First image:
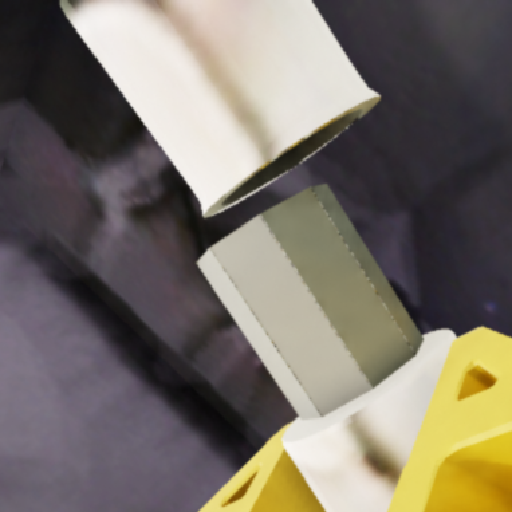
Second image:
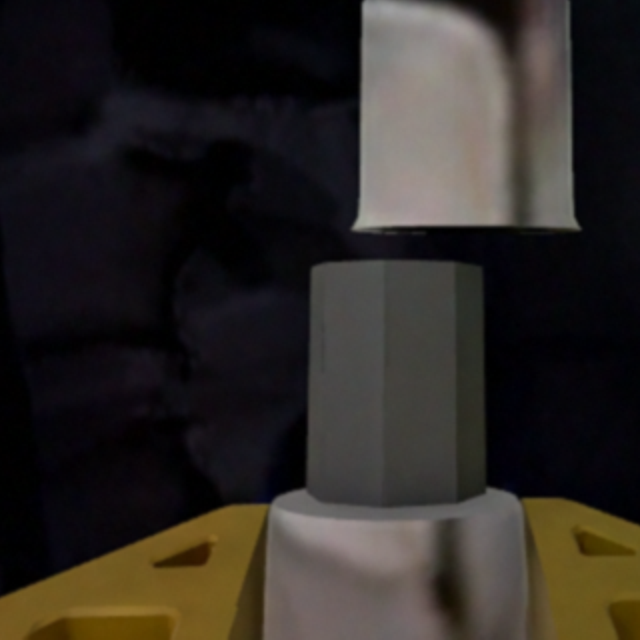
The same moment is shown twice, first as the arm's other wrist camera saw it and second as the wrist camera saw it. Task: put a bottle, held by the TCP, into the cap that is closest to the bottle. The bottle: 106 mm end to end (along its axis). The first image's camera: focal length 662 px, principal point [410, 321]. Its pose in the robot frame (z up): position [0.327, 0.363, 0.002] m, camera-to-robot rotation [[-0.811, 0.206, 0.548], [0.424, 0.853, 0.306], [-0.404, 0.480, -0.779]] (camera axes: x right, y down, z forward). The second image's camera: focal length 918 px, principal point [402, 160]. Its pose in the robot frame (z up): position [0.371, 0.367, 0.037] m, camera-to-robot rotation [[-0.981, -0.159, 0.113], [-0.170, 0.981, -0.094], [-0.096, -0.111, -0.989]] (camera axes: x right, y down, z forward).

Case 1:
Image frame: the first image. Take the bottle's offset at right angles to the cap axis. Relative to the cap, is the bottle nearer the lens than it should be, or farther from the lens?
Farther
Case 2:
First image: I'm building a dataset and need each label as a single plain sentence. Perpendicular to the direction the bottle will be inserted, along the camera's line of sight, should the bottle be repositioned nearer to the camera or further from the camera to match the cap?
It should be repositioned nearer to the camera.
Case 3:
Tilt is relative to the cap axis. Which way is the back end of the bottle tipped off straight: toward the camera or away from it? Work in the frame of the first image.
The back end is tipped toward the camera.
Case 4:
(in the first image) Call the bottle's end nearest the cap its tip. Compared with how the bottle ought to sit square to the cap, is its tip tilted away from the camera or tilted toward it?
Away from the camera
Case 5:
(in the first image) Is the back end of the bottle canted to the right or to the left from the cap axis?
left
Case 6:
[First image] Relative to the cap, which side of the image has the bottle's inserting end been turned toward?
Right
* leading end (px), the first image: [261, 221]
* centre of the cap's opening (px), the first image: [293, 157]
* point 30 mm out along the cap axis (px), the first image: [440, 372]
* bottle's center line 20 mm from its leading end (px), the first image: [355, 366]
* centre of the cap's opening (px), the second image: [466, 230]
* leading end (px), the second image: [396, 266]
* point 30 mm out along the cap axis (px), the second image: [467, 530]
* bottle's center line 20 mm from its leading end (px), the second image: [397, 472]
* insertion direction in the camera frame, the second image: [0.00, -0.99, 0.12]
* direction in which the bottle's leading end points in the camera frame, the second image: [-0.01, -0.98, 0.20]
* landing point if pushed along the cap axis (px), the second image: [396, 229]
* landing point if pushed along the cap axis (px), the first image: [242, 194]
